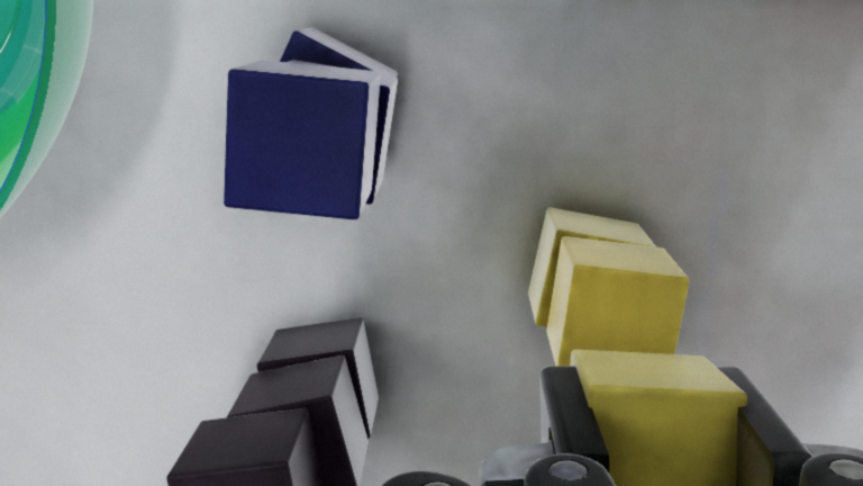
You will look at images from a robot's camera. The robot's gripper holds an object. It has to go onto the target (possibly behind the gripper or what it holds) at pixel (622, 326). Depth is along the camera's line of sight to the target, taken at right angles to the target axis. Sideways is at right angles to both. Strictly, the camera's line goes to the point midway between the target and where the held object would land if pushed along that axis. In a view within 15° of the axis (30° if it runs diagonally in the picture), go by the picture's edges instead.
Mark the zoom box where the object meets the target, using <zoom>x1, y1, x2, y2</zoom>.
<zoom>430, 86, 830, 486</zoom>
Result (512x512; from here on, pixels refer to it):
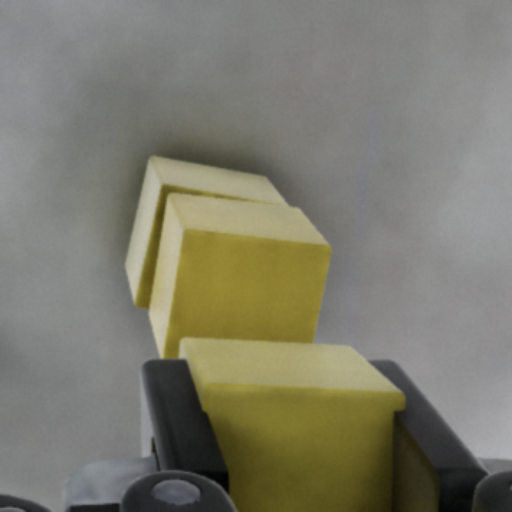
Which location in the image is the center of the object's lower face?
[259, 423]
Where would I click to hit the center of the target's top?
[246, 308]
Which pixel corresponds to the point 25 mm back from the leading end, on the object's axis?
[298, 483]
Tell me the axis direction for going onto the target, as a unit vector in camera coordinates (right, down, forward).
[0.03, -0.26, 0.96]
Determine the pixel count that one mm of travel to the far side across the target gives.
5.4
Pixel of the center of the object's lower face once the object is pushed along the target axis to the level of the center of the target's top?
[228, 350]
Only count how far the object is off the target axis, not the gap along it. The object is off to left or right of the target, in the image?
Left
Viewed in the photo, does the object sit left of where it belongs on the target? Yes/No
Yes
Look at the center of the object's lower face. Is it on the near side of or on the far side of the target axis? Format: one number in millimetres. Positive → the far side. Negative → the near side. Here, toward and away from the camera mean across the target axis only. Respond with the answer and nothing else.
6
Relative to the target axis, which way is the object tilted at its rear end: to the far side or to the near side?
near side
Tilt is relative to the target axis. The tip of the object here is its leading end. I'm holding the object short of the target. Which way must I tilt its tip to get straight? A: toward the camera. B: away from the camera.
A
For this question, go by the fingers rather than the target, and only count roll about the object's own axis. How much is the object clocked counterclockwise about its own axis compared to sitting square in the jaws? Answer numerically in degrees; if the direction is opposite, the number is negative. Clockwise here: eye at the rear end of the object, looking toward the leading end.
-3
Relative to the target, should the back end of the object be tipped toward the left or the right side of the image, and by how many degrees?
Toward the left side, 4 degrees
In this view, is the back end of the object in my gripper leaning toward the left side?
No
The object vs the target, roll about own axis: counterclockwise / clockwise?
counterclockwise
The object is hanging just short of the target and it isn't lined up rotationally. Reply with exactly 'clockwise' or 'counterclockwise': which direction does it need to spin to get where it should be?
clockwise
